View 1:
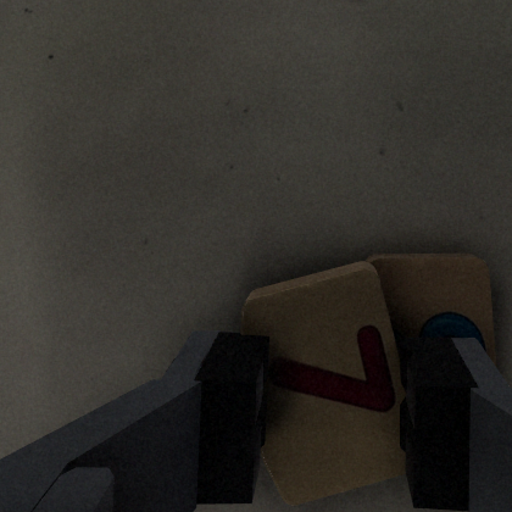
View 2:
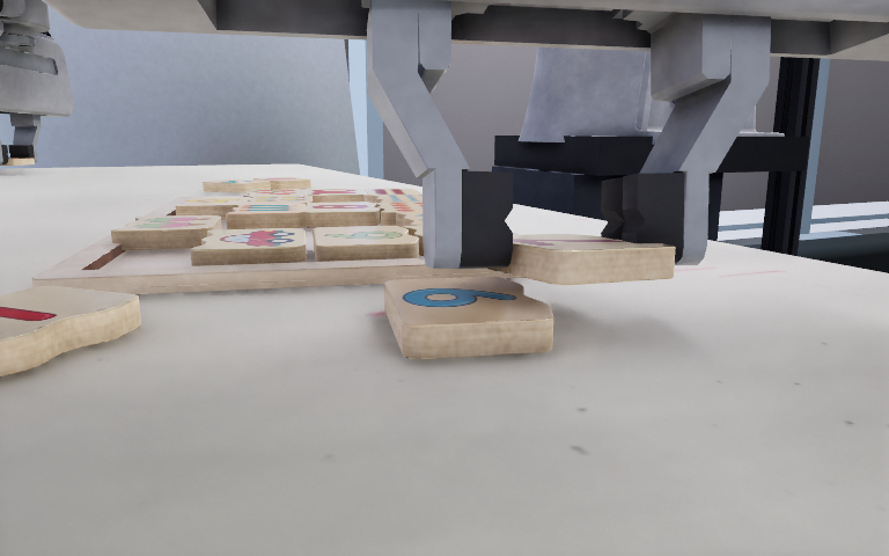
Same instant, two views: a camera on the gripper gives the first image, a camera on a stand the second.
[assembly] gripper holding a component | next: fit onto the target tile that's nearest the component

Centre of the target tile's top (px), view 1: (428, 348)
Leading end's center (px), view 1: (326, 367)
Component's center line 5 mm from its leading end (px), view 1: (326, 382)
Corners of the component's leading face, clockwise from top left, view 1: (236, 293), (373, 257), (421, 444), (277, 484)
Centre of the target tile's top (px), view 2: (464, 296)
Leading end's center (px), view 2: (567, 270)
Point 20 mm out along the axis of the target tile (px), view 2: (465, 192)
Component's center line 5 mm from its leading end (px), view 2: (567, 245)
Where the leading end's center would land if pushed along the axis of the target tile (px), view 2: (566, 290)
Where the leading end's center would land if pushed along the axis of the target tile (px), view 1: (326, 358)
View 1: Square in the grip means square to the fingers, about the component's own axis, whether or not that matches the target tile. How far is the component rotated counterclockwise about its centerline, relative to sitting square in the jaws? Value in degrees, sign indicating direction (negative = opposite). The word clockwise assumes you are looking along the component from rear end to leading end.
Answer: 15.9
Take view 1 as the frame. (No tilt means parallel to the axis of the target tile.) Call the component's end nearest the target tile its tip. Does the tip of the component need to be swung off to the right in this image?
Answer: No.
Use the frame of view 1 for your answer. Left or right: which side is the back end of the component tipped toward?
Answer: Left
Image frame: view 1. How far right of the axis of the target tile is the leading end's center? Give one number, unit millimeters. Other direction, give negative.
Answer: -21
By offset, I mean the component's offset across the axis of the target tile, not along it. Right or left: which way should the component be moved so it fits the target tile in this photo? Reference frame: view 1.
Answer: right
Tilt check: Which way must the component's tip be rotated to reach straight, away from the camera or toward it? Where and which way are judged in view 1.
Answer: The tip must be rotated 3.8° away from the camera.
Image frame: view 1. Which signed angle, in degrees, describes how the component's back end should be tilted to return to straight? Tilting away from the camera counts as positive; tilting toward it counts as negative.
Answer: -3.8°
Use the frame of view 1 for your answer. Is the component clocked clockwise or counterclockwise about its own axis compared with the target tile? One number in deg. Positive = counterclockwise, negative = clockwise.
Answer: 13.9
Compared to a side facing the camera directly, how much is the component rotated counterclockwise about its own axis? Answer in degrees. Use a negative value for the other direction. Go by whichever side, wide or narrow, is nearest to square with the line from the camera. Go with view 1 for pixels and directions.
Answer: 15.2
